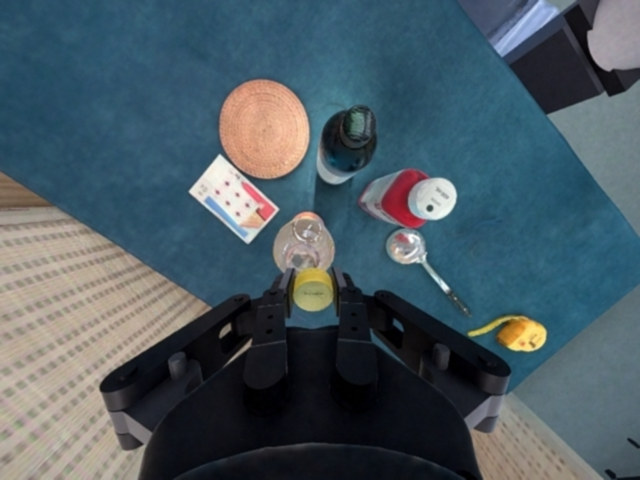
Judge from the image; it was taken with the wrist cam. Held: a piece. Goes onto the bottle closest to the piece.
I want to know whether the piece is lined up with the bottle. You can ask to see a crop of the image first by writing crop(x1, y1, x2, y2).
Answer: crop(270, 220, 370, 320)
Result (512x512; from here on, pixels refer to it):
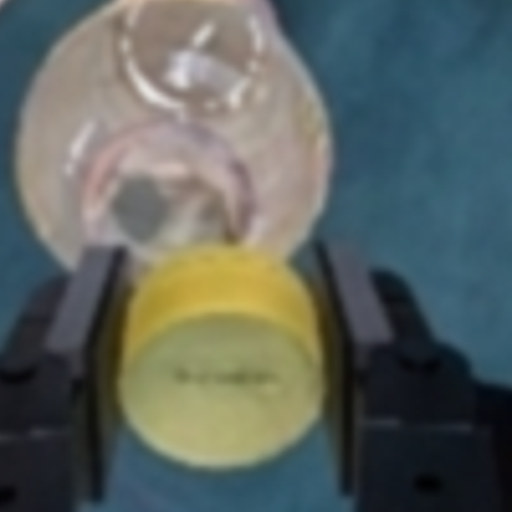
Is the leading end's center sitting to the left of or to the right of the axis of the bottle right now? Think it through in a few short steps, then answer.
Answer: Leading end at (221, 320), bottle at (162, 234)
Gap along the axis ≈ 5.3 mm
Pushed straight on, it lands at (221, 307)
Its miss has a component of 64.8 px right
Scale that way ≈ 6.03 px/mm
Offset = 64.8 / 6.03 = 10.7 mm
Answer: right
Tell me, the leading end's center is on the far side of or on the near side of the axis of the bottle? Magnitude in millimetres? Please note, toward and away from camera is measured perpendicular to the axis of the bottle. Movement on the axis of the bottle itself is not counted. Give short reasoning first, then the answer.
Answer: Leading end at (221, 320), bottle at (162, 234)
Gap along the axis ≈ 5.3 mm
Pushed straight on, it lands at (221, 307)
Its miss has a component of 69.2 px to the far side
Scale that way ≈ 5.68 px/mm
Offset = 69.2 / 5.68 = 12.2 mm
Answer: far side, 12.2 mm
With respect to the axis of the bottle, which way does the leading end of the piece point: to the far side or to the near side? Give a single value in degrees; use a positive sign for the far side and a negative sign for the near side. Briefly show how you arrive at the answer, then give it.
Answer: If it were straight, the piece would be seen about 25° from end-on
It's seen about 38° from end-on
Its back end leans 38 - 25 = 13° to the far side, so its leading end points to the near side
Answer: -13
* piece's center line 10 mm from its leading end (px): (221, 362)
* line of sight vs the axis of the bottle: 20°
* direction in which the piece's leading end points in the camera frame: [-0.04, -0.43, 0.90]
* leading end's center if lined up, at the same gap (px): (160, 245)
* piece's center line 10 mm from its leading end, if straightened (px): (221, 349)
